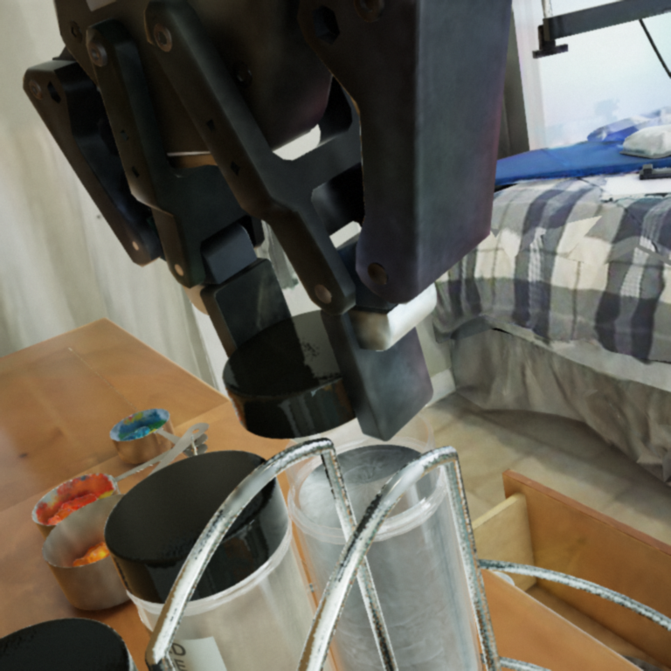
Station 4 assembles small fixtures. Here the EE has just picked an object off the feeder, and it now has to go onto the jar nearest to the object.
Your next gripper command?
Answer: Tilt the object's back end 4° right and 5° away from the camera, pivoting on its bottom. Shift the object 7.2 mm right and 12.0 mm toward the camera. Then guide it straight on.

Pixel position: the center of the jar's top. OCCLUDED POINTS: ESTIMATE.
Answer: x=356, y=442

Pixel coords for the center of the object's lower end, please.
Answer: x=314, y=387

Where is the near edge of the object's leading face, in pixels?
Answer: x=325, y=432

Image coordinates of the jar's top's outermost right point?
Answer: x=431, y=423

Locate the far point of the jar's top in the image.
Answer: x=346, y=407

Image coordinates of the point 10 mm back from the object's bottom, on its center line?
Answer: x=303, y=356

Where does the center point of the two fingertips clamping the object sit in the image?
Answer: x=334, y=402

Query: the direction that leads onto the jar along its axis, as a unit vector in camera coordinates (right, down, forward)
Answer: [0.22, 0.90, 0.37]

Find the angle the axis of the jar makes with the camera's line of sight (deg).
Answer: 59°

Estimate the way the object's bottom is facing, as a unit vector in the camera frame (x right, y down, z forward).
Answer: [0.28, 0.85, 0.45]

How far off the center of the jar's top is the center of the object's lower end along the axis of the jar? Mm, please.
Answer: 12.6 mm

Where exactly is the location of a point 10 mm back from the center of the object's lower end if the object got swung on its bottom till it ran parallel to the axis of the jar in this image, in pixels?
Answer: x=306, y=354

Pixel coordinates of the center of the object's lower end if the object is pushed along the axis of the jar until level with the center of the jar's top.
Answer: x=325, y=427
